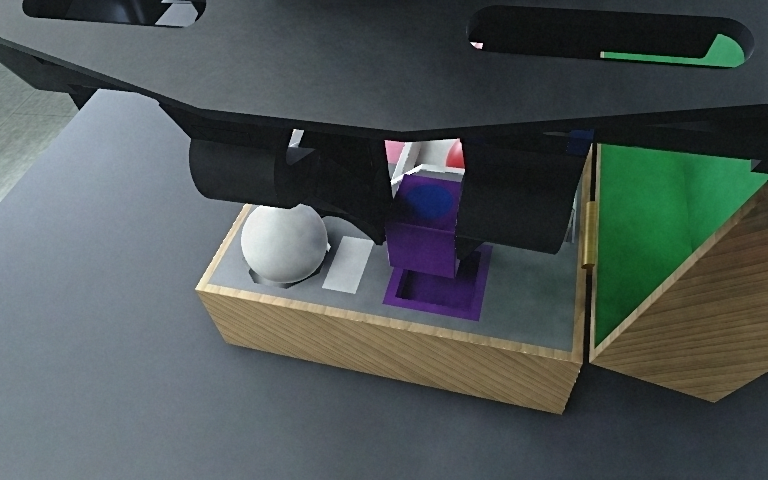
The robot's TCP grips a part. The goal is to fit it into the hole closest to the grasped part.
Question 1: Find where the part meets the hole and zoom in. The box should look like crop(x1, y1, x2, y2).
crop(300, 110, 510, 320)
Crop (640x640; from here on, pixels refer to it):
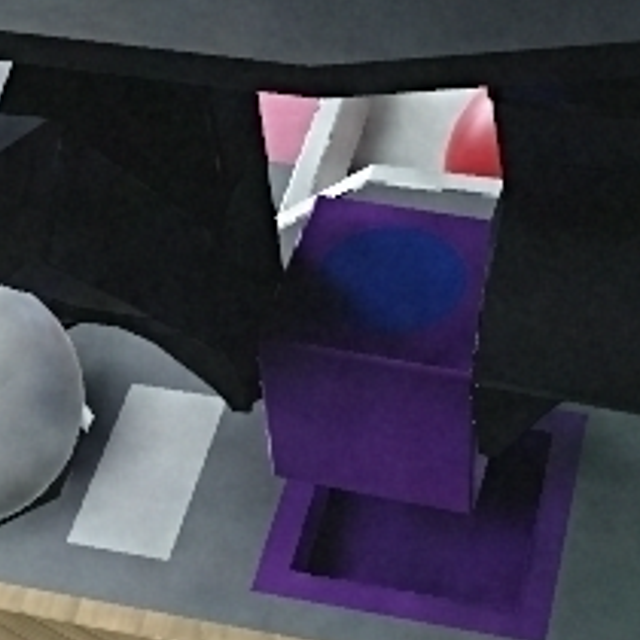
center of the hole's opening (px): [423, 499]
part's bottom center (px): [396, 420]
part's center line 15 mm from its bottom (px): [392, 326]
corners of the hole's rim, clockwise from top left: [341, 398], [555, 434], [515, 613], [285, 568]
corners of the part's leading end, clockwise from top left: [327, 332], [516, 364], [472, 518], [270, 478]
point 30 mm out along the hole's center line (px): [423, 316]
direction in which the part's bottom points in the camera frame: [0.08, 0.65, 0.75]
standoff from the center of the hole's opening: 9.6 mm
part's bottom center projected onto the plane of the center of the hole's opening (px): [397, 474]
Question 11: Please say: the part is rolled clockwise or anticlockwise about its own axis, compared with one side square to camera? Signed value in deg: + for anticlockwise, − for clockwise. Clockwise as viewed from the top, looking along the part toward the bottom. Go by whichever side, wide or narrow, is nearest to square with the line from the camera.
-16
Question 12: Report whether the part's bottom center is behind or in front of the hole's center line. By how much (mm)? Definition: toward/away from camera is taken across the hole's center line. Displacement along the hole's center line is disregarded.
3.7 mm behind
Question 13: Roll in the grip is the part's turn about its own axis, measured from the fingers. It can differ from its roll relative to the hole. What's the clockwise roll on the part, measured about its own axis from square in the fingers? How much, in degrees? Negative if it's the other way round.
1
